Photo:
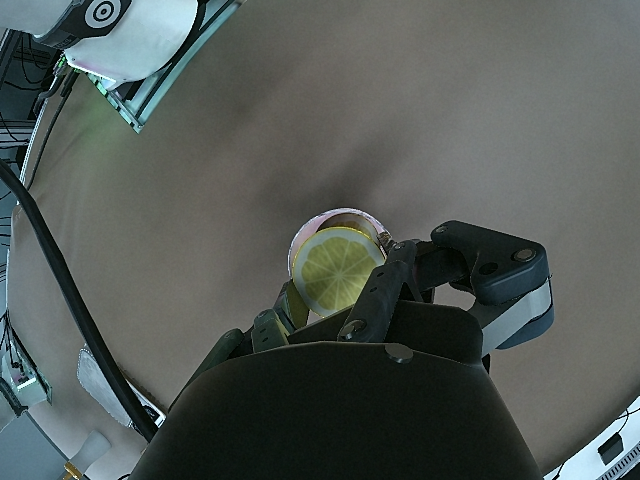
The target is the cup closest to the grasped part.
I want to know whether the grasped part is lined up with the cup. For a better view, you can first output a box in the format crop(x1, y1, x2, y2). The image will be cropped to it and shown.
crop(240, 140, 450, 350)
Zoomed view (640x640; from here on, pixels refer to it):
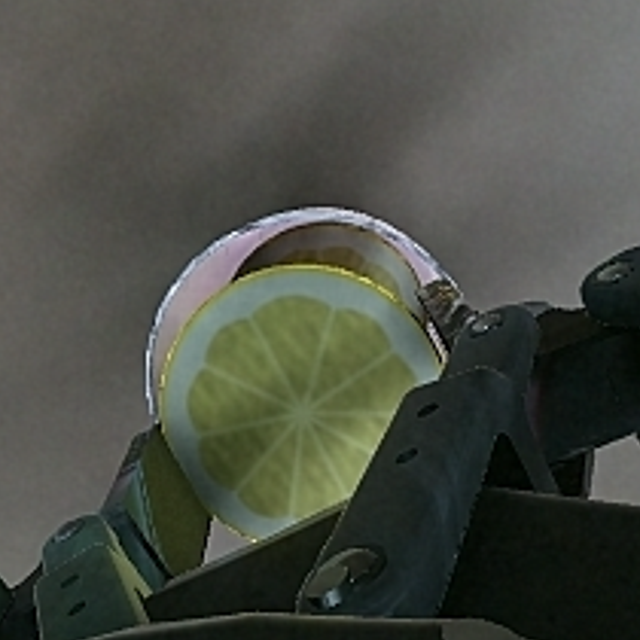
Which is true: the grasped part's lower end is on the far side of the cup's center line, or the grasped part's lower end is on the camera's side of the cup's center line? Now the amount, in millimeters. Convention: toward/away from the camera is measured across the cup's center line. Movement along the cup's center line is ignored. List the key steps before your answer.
Leading end at (304, 409), cup at (313, 385)
Gap along the axis ≈ 16.5 mm
Pushed straight in, it lands at (310, 384)
Its miss has a component of 0.5 px towards the camera
Scale that way ≈ 4.4 px/mm
Offset = 0.5 / 4.4 = 0.1 mm
=> 0.1 mm to the camera's side
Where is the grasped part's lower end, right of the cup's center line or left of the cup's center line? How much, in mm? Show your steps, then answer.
Leading end at (304, 409), cup at (313, 385)
Gap along the axis ≈ 16.5 mm
Pushed straight in, it lands at (310, 384)
Its miss has a component of 3.4 px left
Scale that way ≈ 4.63 px/mm
Offset = 3.4 / 4.63 = 0.7 mm
=> 0.7 mm left
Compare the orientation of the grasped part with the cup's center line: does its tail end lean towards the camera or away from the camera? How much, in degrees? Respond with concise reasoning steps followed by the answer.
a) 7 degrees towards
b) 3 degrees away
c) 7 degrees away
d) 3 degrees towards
If it were straight, the grasped part would be seen about 20° from end-on
It's seen about 13° from end-on
Its tail end leans 20 - 13 = 7° towards the camera, so its leading end points away from the camera
=> a
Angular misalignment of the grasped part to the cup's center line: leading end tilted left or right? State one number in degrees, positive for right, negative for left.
3
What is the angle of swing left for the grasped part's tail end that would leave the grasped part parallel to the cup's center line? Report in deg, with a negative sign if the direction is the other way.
-3
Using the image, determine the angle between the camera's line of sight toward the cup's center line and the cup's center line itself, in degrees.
18
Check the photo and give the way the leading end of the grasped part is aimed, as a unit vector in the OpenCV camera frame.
[0.17, -0.09, 0.98]
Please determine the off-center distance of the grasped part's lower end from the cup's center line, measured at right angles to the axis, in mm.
0.7
